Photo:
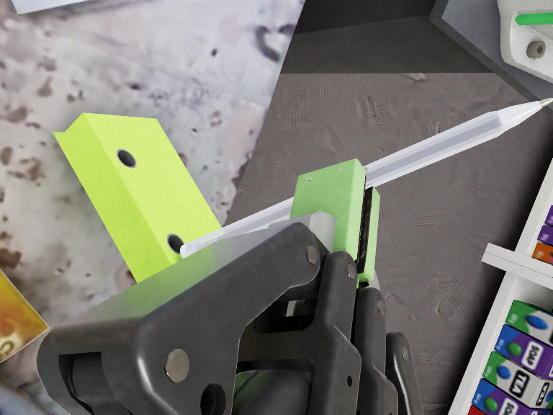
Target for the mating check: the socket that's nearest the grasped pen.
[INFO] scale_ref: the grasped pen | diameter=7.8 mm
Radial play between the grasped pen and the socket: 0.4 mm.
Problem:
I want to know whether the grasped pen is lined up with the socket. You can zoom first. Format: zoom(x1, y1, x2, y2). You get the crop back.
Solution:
zoom(140, 180, 260, 300)
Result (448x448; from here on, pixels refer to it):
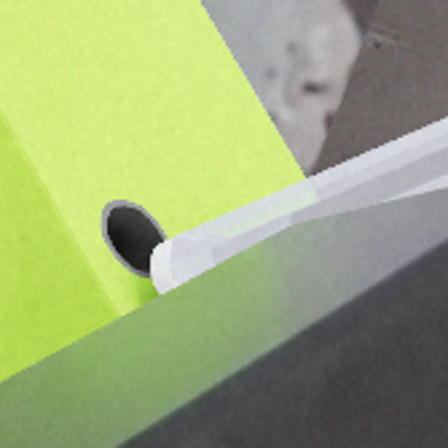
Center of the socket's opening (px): x=136, y=238
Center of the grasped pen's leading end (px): x=170, y=277
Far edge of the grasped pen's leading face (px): x=187, y=264
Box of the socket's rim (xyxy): [106, 205, 165, 272]
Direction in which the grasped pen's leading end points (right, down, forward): [-0.84, 0.36, 0.42]
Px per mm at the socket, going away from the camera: 5.4
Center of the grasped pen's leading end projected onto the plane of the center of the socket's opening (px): x=151, y=291
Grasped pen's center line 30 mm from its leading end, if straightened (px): x=363, y=135
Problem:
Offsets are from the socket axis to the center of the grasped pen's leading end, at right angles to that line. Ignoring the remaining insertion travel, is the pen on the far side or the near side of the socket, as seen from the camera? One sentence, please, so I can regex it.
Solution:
It is on the near side.
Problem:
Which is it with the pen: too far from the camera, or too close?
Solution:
Too close to the camera, 3.7 mm.
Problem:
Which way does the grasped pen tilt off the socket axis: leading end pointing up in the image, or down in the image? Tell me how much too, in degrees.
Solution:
Up, 11°
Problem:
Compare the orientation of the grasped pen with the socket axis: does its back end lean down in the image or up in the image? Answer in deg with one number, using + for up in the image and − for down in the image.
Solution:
-11
